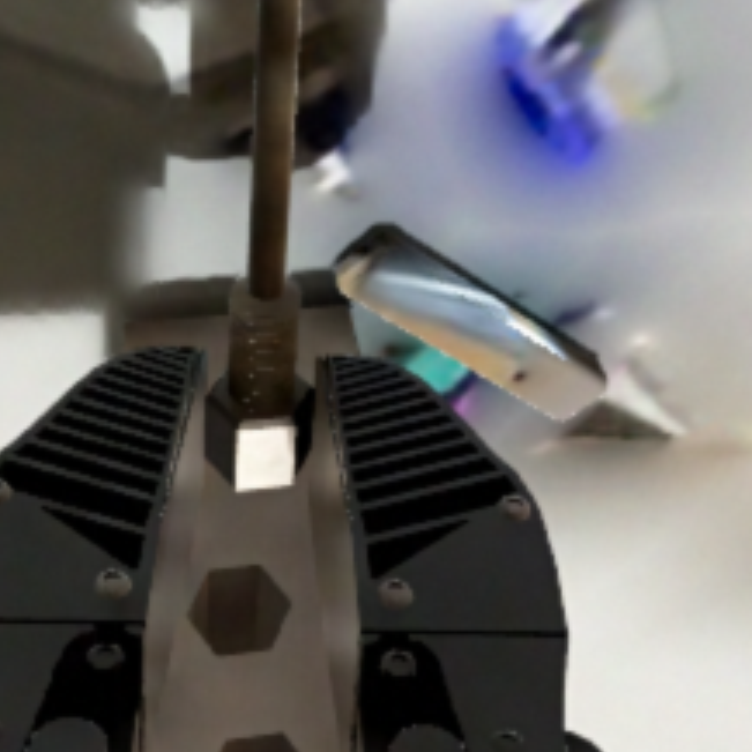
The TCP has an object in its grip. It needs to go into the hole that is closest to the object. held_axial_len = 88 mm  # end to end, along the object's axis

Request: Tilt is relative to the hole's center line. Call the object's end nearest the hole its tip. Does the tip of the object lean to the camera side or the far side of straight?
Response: It leans to the camera side, by 9°.
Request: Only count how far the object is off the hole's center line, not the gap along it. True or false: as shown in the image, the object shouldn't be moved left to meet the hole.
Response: False
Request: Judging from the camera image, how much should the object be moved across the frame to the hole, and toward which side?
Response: 1.5 mm toward the left
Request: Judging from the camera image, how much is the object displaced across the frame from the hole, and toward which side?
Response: 1.5 mm toward the right
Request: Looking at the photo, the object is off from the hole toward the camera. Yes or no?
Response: No
